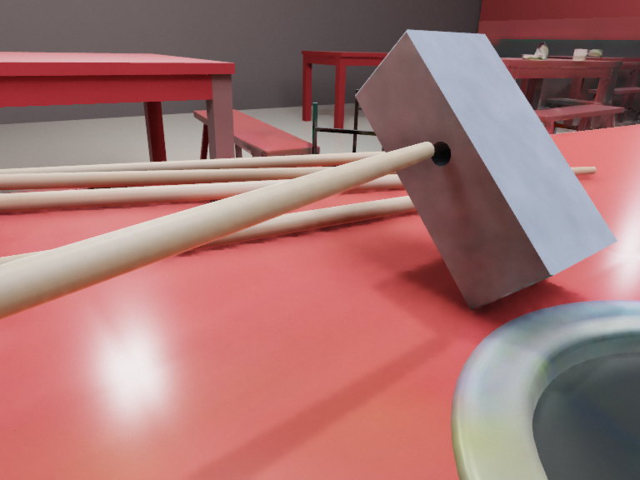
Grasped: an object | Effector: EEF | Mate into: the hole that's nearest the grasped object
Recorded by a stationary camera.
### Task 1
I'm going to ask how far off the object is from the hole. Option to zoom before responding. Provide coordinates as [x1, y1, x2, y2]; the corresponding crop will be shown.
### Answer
[320, 80, 470, 230]
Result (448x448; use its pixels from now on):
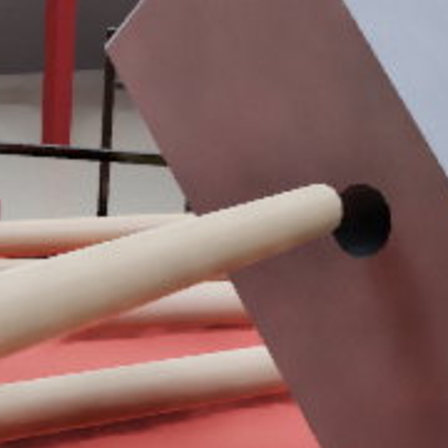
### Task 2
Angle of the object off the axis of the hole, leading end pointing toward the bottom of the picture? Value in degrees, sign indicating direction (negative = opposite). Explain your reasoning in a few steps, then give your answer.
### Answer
Leading end at (325, 207)
30 mm back along its center line: (76, 290)
If it were straight, that would be at (54, 252)
The difference has a component of 40.6 px toward the bottom of the picture
At about 14.12 px/mm, that's 40.6 / 14.12 = 2.9 mm
Its tail end leans asin(2.9 / 30) = 6° that way, so its leading end points toward the top of the picture
=> -6
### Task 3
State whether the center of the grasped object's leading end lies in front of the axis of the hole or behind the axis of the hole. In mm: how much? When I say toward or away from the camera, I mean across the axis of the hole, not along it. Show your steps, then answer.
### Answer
Leading end at (325, 207), hole at (360, 221)
Gap along the axis ≈ 5.8 mm
Pushed straight in, it lands at (368, 200)
Its miss has a component of 10.6 px toward the viewer
Scale that way ≈ 9.43 px/mm
Offset = 10.6 / 9.43 = 1.1 mm
=> In front, 1.1 mm
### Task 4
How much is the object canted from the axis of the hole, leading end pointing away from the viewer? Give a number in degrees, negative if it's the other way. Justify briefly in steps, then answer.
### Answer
Leading end at (325, 207)
30 mm back along its center line: (76, 290)
If it were straight, that would be at (54, 252)
The difference has a component of 13.5 px toward the viewer
At about 9.07 px/mm, that's 13.5 / 9.07 = 1.5 mm
Its tail end leans asin(1.5 / 30) = 3° that way, so its leading end points away from the viewer
=> 3
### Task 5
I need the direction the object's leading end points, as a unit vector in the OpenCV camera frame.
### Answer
[0.73, -0.31, 0.61]
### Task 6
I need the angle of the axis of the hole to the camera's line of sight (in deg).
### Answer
38°
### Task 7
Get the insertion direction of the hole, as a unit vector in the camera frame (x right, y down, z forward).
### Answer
[0.78, -0.22, 0.59]
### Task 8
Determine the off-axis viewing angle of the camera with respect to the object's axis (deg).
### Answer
37°
